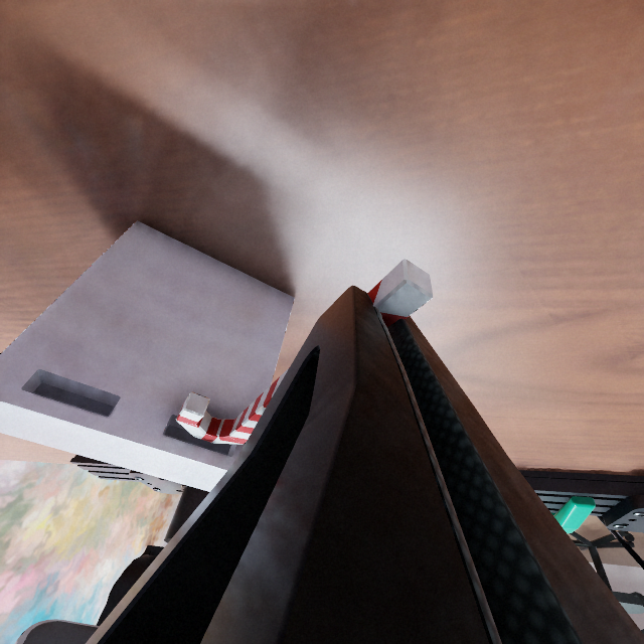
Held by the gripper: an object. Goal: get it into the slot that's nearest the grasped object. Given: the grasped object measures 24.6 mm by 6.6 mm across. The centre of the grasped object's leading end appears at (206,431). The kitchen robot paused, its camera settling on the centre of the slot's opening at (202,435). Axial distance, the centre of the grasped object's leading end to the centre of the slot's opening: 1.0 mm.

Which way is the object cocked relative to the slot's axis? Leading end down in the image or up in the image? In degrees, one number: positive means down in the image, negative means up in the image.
-0.8

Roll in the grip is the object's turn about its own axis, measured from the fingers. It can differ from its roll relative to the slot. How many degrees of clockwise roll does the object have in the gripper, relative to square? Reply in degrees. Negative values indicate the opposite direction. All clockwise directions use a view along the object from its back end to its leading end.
-1.1

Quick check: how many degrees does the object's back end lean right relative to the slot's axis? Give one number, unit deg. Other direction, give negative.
3.2

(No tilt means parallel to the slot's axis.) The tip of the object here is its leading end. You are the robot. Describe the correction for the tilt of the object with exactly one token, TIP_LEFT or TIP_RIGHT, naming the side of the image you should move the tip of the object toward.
TIP_RIGHT

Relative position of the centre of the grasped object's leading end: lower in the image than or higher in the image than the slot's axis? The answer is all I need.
higher

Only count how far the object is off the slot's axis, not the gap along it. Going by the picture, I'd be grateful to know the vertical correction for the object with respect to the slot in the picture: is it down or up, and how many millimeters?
Down, 1.4 mm
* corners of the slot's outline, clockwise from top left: (171,413), (239,436), (232,457), (161,434)
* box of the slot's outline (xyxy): [161, 413, 239, 457]
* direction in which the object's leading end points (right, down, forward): [-0.53, 0.53, 0.66]
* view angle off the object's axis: 22.7 degrees
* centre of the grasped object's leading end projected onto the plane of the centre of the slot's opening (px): (205,432)
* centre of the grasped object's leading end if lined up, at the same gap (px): (203,434)
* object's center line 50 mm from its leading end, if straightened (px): (253,368)
